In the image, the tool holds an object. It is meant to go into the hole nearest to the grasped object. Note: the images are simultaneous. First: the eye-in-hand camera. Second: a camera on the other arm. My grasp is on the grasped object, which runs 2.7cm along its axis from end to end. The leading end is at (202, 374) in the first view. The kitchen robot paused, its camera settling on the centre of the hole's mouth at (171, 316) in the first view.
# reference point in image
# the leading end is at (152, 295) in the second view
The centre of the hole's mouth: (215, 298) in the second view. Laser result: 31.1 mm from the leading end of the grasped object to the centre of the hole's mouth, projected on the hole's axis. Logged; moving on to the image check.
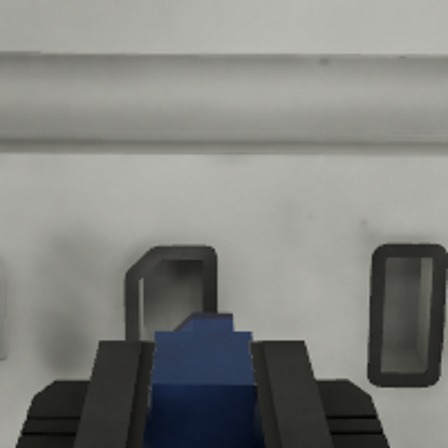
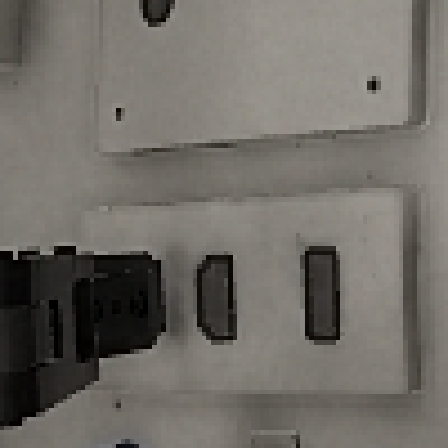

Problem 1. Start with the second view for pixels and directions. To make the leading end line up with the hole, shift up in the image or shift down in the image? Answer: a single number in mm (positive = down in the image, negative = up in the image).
3

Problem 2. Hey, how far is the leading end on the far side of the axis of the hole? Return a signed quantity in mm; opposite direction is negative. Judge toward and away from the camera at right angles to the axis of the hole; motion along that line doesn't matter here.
-5

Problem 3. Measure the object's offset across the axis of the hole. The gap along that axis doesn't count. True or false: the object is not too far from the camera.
True

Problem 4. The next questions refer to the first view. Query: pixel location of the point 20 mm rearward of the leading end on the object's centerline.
(202, 443)

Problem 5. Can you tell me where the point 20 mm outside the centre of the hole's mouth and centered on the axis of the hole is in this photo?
(167, 364)

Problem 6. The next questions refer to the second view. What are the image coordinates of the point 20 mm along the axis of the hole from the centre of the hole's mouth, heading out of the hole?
(167, 304)

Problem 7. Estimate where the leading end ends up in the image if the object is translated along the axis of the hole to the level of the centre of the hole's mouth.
(228, 286)

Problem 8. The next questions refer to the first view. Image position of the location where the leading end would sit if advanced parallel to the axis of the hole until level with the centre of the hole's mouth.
(203, 298)
